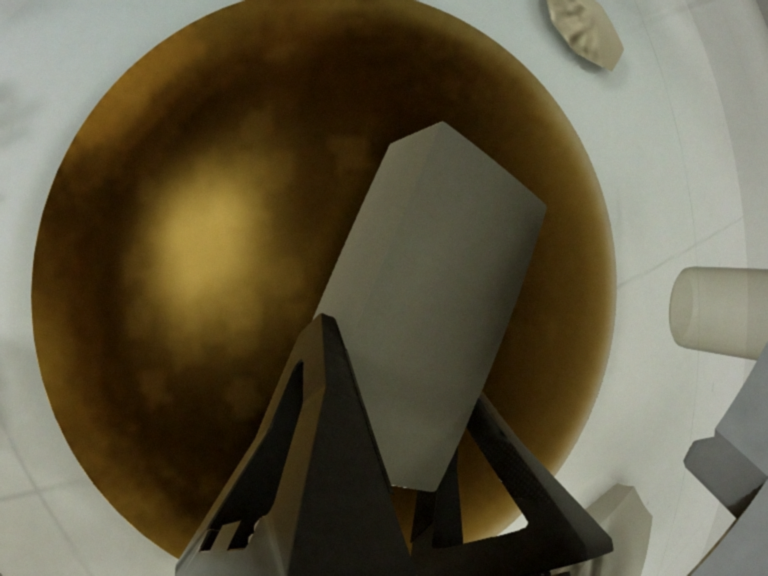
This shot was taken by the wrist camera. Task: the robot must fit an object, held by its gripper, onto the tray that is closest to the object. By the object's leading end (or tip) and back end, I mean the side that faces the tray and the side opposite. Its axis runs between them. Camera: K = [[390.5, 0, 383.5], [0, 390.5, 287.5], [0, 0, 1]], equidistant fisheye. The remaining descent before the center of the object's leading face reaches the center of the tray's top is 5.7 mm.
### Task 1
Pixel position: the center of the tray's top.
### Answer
(366, 309)

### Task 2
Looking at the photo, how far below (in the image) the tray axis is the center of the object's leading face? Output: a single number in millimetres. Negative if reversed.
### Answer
-4

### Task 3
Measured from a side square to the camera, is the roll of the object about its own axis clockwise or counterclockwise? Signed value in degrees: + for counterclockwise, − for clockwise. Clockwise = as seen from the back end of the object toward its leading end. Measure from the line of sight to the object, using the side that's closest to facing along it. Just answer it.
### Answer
-11

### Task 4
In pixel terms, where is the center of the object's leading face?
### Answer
(391, 304)

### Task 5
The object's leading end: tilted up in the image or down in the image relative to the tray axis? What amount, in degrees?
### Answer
0 degrees

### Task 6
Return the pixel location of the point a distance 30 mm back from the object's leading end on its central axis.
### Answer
(444, 316)

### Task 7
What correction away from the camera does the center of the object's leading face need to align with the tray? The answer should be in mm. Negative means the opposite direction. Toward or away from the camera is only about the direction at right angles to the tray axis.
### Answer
-6

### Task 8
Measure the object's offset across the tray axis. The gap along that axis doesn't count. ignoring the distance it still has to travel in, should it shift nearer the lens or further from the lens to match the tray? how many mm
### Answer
nearer the lens, 6 mm

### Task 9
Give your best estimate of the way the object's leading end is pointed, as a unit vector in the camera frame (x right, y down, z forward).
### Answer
[-0.49, -0.08, 0.87]

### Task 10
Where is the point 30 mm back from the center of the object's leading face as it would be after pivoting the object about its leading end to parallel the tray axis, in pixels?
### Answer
(435, 314)

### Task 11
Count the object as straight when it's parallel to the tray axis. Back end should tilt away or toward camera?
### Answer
toward

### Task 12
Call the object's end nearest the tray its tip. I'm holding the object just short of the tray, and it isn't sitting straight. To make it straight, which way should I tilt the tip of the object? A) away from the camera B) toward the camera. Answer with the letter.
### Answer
A
